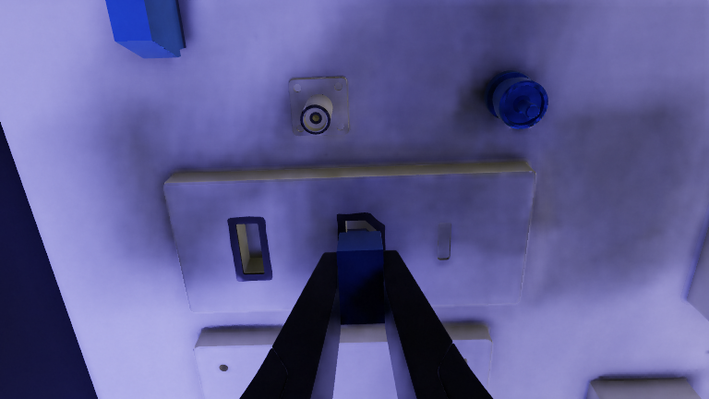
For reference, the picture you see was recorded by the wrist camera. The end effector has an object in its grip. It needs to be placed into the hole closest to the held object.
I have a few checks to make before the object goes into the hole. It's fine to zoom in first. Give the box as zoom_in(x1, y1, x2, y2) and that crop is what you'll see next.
zoom_in(270, 190, 460, 380)
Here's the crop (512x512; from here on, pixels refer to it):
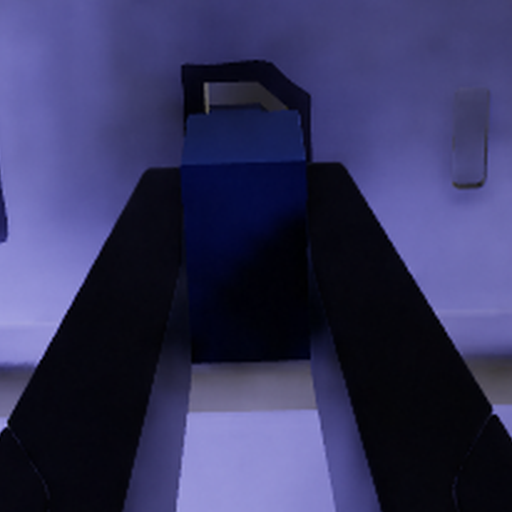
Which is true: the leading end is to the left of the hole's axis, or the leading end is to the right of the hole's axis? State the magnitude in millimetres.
0.2 mm left
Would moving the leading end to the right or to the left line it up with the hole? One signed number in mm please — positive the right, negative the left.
0.2
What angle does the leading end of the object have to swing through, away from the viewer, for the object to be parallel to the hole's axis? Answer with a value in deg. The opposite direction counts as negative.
-10.8
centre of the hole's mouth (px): [247, 149]
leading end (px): [246, 170]
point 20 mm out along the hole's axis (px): [249, 241]
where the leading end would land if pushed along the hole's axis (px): [245, 143]
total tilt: 10.8°
